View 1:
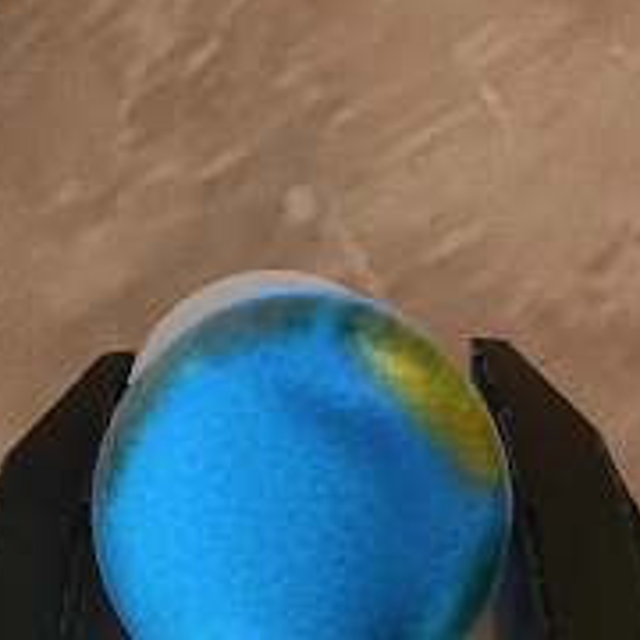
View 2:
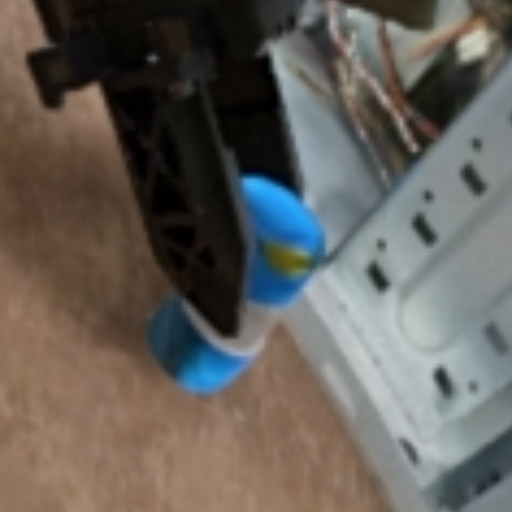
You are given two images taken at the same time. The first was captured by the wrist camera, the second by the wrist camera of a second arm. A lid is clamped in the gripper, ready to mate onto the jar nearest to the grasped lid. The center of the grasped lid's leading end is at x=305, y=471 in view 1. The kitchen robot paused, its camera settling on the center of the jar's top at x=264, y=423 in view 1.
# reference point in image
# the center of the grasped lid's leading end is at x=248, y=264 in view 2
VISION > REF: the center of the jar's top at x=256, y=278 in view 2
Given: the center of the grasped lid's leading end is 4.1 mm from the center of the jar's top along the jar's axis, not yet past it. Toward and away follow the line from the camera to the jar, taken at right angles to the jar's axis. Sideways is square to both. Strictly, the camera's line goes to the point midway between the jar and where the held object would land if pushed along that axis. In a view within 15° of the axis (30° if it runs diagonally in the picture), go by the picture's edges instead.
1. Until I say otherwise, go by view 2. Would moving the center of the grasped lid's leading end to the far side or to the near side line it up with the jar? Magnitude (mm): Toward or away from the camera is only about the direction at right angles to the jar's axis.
Far side, 3.8 mm
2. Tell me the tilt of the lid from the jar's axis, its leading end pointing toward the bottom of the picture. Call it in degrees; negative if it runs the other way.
+6.7
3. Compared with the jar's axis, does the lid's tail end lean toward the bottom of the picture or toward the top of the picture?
Up
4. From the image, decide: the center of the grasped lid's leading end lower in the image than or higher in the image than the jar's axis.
Higher
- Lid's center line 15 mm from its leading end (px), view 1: x=302, y=503
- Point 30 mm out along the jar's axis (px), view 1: x=242, y=430
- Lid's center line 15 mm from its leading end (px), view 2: x=273, y=226
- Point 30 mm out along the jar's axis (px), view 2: x=316, y=212
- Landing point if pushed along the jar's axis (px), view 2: x=240, y=272
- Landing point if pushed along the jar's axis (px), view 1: x=306, y=469
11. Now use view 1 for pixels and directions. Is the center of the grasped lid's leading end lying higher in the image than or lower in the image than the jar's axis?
Lower
